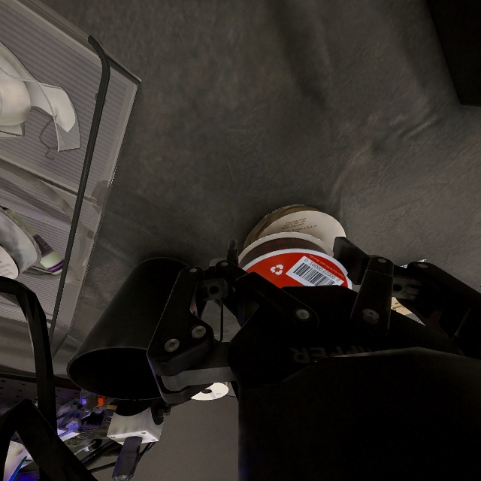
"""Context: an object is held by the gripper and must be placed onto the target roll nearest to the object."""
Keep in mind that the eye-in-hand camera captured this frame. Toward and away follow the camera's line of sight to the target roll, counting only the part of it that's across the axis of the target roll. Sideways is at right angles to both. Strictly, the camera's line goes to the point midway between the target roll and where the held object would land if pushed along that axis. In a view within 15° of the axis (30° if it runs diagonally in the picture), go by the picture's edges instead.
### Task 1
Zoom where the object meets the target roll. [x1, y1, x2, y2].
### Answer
[180, 150, 380, 350]
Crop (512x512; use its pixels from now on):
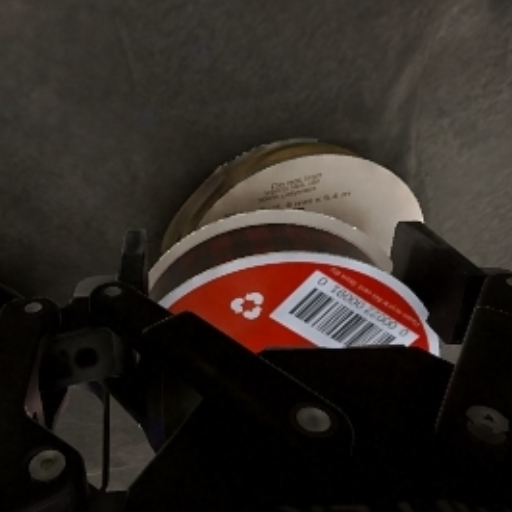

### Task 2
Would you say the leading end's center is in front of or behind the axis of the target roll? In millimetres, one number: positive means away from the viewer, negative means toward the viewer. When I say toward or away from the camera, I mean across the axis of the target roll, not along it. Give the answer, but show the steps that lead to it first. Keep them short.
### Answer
Leading end at [264, 330], target roll at [266, 277]
Gap along the axis ≈ 24.0 mm
Pushed straight on, it lands at [248, 289]
Its miss has a component of 4.7 px away from the viewer
Scale that way ≈ 1.87 px/mm
Offset = 4.7 / 1.87 = 2.5 mm
Answer: 2.5

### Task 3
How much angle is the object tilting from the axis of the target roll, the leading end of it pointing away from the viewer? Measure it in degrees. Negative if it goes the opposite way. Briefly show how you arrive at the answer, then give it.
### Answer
If it were straight, the object would be seen about 47° from end-on
It's seen about 42° from end-on
Its back end leans 47 - 42 = 5° toward the viewer, so its leading end points away from the viewer
Answer: 5

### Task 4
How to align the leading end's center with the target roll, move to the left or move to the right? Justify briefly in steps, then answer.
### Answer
Leading end at [264, 330], target roll at [266, 277]
Gap along the axis ≈ 24.0 mm
Pushed straight on, it lands at [248, 289]
Its miss has a component of 21.6 px to the left
Scale that way ≈ 2.47 px/mm
Offset = 21.6 / 2.47 = 8.7 mm
Answer: right

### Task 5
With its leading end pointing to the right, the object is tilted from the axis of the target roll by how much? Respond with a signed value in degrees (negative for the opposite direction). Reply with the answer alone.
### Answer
4

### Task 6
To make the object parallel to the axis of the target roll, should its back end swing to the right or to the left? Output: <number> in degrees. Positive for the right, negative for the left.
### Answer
4

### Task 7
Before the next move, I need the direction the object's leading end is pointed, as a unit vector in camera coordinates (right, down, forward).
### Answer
[0.02, -0.47, 0.88]

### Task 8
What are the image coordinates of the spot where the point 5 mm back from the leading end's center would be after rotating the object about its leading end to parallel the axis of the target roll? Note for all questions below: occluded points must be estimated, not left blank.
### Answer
[267, 340]
